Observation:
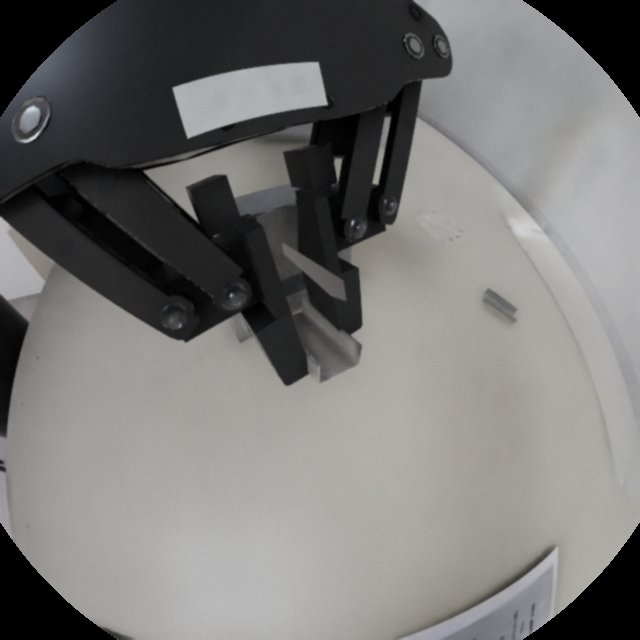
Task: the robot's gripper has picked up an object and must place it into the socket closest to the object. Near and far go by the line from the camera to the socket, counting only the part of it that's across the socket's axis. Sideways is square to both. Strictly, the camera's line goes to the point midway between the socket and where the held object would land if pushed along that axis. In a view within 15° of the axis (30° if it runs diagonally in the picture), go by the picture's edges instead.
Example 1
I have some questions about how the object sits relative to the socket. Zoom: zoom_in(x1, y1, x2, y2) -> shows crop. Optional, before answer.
zoom_in(200, 220, 350, 370)
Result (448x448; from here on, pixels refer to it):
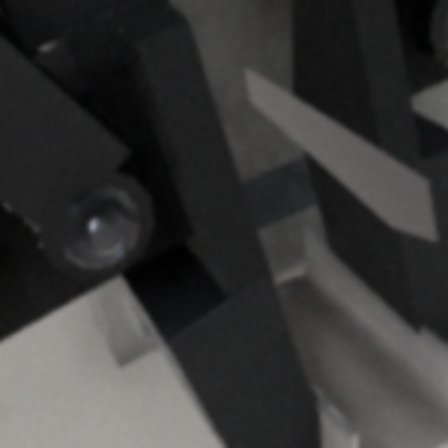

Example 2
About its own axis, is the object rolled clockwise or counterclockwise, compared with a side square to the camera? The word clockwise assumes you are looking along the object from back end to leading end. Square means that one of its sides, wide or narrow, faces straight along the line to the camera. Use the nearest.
clockwise

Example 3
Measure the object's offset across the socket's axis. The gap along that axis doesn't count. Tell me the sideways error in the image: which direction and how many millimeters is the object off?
Left, 6.3 mm

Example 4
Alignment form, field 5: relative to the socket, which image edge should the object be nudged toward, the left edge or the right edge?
Right edge

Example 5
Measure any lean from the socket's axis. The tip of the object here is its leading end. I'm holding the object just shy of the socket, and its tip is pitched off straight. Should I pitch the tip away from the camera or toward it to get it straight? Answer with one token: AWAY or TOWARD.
TOWARD

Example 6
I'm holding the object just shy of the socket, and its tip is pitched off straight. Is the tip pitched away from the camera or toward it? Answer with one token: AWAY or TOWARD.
AWAY

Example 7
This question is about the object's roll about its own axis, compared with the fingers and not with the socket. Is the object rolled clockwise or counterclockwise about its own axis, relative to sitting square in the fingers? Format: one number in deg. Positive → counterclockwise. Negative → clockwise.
-13

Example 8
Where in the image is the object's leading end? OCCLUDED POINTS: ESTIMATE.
(256, 267)

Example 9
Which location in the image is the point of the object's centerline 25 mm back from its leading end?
(399, 413)

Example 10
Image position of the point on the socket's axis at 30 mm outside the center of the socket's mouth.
(443, 367)

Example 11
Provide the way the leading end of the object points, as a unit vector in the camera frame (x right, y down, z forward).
[-0.55, -0.49, 0.68]

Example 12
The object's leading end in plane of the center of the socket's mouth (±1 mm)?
no

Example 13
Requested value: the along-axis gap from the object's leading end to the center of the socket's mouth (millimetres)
8.1 mm

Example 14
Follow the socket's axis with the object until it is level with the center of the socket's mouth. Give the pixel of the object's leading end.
(219, 226)
